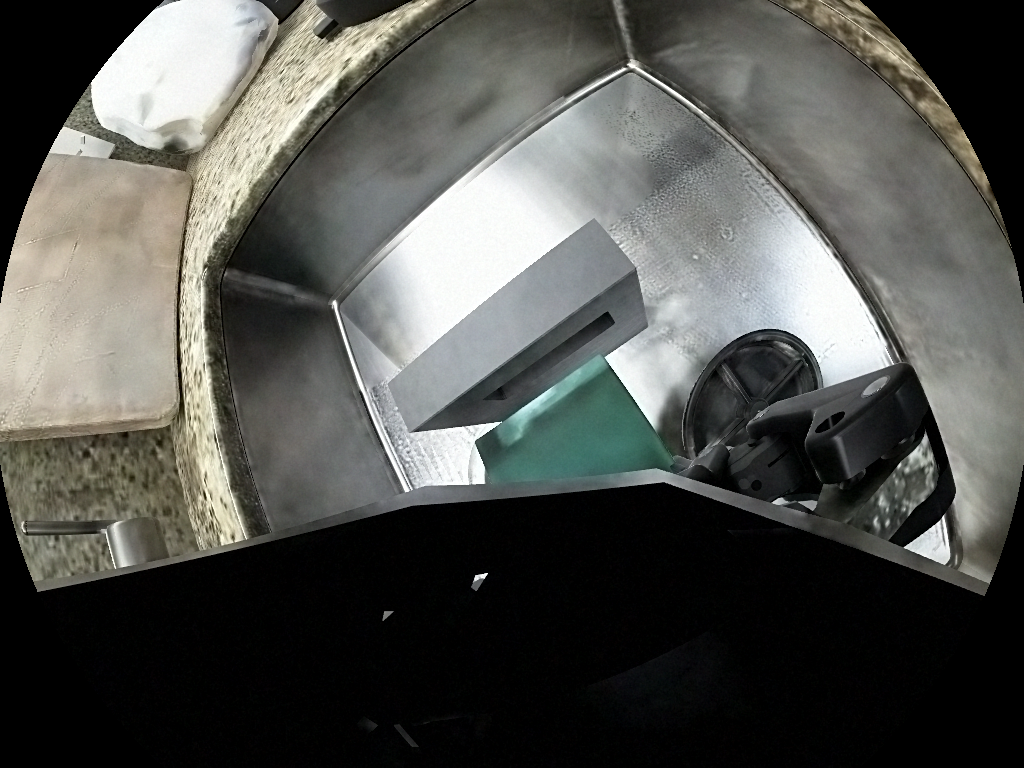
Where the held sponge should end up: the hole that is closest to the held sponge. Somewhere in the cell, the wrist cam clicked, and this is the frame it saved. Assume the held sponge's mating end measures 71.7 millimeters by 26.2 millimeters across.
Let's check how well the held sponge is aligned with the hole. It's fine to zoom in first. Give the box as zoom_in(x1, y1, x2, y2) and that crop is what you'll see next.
zoom_in(390, 140, 710, 460)
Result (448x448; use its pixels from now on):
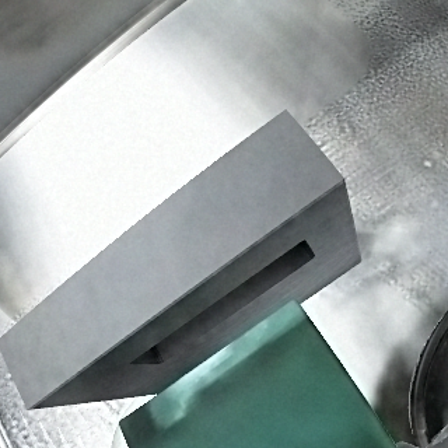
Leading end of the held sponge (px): [217, 372]
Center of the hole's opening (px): [224, 308]
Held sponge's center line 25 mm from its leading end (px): [250, 434]
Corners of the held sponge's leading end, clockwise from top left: [115, 421], [292, 294], [314, 325], [155, 435]
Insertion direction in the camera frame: [-0.49, -0.84, 0.25]
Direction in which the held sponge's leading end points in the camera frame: [-0.38, -0.74, 0.55]
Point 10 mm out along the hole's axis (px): [239, 332]
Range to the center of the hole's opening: 17.3 cm
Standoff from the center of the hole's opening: 17.9 mm
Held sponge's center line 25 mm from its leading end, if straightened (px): [255, 436]
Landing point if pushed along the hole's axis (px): [191, 328]
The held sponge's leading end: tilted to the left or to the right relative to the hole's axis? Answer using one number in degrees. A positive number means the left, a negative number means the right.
-1
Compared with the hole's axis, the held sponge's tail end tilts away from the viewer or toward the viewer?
Toward
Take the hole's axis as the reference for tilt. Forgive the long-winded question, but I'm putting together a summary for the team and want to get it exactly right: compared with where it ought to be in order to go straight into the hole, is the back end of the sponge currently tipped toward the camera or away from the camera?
Toward
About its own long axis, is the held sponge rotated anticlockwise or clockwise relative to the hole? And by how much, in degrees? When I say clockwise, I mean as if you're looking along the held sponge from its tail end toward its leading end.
Clockwise, 3°
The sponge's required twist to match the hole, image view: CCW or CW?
CCW
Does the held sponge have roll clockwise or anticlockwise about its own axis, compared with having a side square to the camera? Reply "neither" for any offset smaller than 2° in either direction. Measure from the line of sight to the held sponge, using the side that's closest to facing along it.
Anticlockwise
